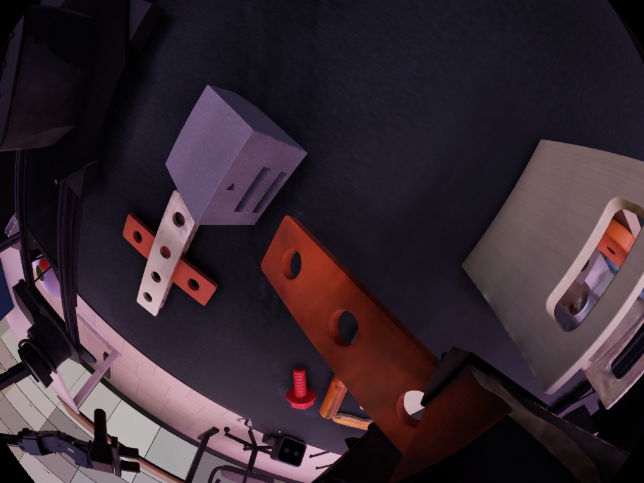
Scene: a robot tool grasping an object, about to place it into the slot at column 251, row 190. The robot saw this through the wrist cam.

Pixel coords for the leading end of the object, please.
(276, 241)

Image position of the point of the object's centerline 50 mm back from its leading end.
(339, 319)

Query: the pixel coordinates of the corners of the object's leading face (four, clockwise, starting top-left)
(285, 213), (294, 215), (268, 266), (259, 266)

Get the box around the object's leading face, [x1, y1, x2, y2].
[259, 213, 294, 266]

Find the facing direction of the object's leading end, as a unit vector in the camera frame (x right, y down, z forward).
[-0.55, -0.55, 0.63]

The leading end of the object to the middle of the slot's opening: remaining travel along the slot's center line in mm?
34 mm

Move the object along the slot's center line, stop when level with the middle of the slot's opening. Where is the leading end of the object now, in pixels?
(240, 194)

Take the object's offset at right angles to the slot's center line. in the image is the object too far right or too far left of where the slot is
too far left

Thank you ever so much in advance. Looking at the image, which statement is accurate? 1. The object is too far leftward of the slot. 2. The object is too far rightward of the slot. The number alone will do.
1

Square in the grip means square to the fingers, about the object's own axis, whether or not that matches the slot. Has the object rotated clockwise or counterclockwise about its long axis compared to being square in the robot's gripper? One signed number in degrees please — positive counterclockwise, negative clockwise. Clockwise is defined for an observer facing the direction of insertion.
1

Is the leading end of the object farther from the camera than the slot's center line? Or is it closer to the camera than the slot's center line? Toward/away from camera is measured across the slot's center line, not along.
Closer

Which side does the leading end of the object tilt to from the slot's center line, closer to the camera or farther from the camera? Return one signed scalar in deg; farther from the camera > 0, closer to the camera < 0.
22

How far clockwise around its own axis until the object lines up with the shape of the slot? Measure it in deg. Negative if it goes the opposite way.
2
